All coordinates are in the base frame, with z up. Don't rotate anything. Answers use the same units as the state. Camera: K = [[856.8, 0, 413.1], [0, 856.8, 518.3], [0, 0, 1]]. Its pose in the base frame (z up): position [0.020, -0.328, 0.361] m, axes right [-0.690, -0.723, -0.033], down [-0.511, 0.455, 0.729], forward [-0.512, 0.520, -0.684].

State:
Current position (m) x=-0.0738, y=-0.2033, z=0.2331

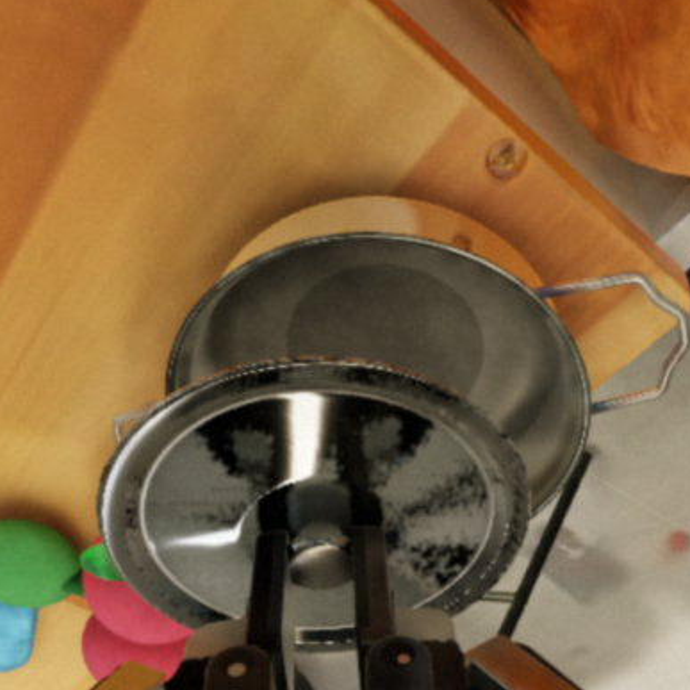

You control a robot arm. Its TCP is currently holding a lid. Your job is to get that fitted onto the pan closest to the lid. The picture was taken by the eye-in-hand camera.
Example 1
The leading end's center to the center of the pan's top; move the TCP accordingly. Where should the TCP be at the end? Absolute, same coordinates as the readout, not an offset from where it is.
x=-0.0721, y=-0.2228, z=0.2152
